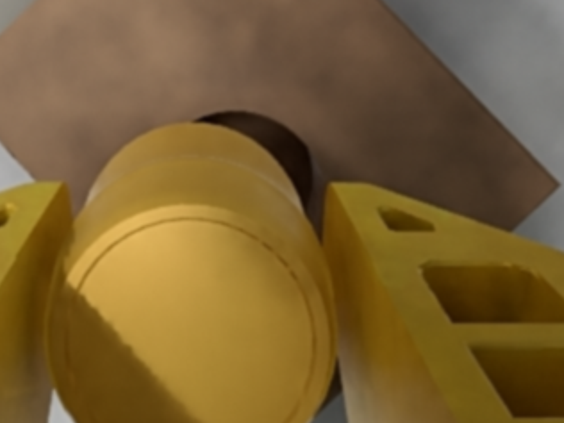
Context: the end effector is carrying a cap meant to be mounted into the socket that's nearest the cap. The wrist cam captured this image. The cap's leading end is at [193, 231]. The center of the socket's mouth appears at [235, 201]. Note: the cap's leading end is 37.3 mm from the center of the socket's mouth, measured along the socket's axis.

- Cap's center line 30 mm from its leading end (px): [190, 326]
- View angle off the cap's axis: 19 degrees
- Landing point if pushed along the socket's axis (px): [199, 171]
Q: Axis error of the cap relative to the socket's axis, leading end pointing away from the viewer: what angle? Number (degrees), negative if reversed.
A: -1
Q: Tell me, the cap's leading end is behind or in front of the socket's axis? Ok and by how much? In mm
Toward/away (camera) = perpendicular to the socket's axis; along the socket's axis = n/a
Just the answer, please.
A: In front, 6 mm
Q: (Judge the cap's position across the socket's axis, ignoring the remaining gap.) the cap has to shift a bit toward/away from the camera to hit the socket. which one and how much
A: away, 6 mm
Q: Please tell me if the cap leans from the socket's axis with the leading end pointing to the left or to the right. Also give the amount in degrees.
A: Left, 1 degree
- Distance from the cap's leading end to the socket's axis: 10 mm
